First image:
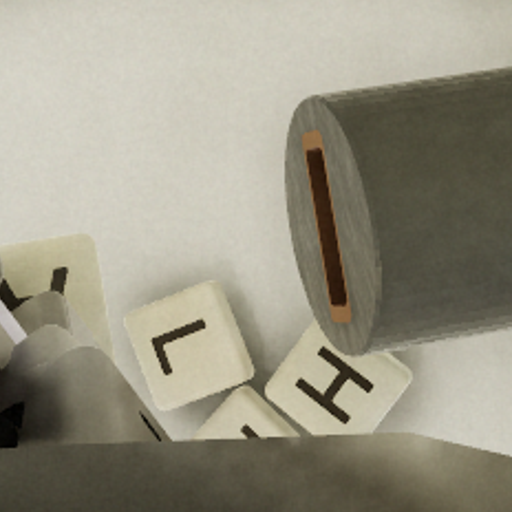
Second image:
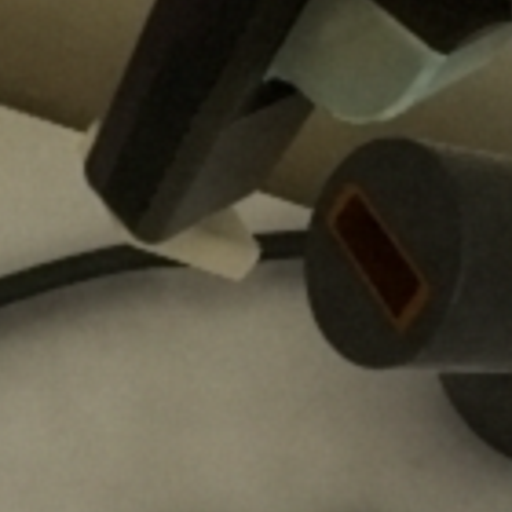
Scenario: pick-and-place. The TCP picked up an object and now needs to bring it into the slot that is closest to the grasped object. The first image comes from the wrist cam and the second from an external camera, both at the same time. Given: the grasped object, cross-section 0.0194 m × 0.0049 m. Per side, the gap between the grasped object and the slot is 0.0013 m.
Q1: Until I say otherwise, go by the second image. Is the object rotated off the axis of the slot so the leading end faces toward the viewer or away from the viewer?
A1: Away
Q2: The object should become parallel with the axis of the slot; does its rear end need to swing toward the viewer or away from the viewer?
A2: Away
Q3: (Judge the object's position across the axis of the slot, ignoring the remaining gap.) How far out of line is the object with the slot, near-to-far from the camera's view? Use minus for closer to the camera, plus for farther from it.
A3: -8.7 mm
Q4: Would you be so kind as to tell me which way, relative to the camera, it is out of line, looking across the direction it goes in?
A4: Toward the camera
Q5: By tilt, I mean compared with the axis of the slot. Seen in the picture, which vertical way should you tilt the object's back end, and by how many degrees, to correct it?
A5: Down, 11°
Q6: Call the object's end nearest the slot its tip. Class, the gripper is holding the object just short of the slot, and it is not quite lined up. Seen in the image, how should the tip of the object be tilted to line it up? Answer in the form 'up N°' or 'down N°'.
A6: up 11°
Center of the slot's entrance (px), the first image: (326, 226)
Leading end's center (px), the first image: (102, 307)
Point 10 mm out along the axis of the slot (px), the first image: (256, 237)
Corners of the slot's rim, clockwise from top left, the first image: (305, 150), (321, 145), (348, 306), (331, 305)
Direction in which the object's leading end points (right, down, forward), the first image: [0.91, -0.12, 0.39]
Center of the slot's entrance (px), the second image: (374, 252)
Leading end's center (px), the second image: (226, 220)
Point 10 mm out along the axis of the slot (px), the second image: (324, 247)
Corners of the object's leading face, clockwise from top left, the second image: (210, 162), (268, 255), (244, 284), (189, 189)
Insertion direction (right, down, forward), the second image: [0.86, 0.05, 0.50]
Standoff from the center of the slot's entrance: 33.3 mm
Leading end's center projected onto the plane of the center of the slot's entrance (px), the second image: (416, 241)
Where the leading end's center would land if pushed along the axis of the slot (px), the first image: (349, 266)
